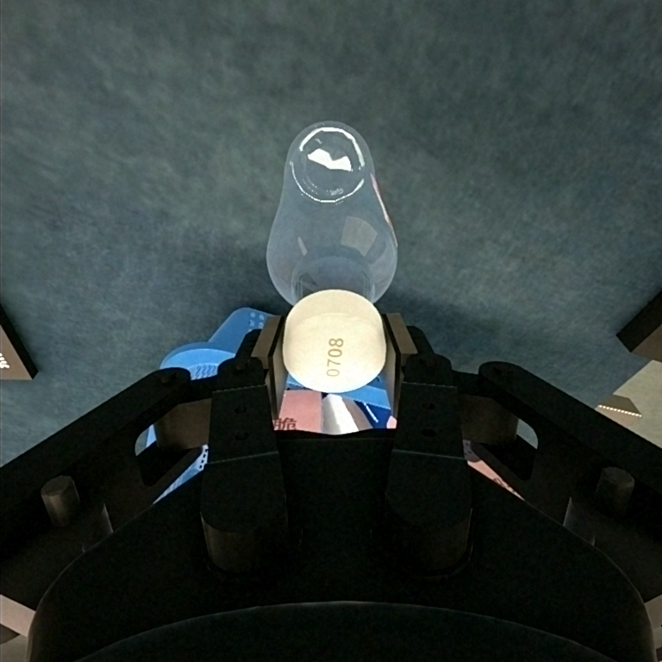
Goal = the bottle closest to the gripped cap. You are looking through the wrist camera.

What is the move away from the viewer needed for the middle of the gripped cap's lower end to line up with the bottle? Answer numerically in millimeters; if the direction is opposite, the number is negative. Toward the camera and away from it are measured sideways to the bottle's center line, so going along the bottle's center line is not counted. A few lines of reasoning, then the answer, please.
Leading end at (333, 328), bottle at (333, 304)
Gap along the axis ≈ 11.9 mm
Pushed straight on, it lands at (333, 309)
Its miss has a component of 5.0 px away from the viewer
Scale that way ≈ 2.07 px/mm
Offset = 5.0 / 2.07 = 2.4 mm
Answer: -2.4
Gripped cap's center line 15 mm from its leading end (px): (334, 355)
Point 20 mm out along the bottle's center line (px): (334, 337)
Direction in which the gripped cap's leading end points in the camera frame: [-0.01, -0.62, 0.78]
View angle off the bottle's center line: 35 degrees
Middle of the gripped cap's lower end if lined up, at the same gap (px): (334, 323)
